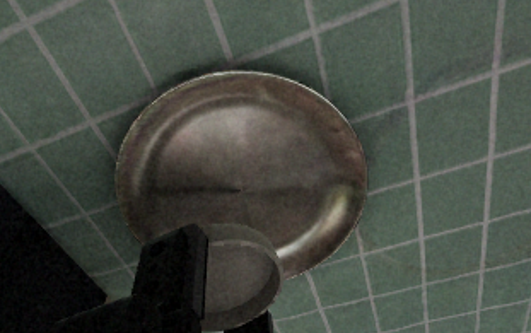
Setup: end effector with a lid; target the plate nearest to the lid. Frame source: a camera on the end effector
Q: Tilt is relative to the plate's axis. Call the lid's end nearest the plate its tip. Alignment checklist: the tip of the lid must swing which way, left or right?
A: right

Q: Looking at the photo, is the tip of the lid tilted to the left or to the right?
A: To the left.

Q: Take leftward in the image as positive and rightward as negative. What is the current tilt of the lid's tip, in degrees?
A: 13°

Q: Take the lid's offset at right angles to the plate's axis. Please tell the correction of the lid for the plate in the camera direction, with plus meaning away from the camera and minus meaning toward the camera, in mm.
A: +4 mm

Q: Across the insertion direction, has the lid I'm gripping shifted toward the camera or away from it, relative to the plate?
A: It has shifted toward the camera.

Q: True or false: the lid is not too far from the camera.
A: True

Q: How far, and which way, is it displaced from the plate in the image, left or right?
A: 10 mm left

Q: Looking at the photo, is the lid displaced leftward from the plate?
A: Yes

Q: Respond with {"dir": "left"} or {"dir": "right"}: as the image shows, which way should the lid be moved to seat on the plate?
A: {"dir": "right"}
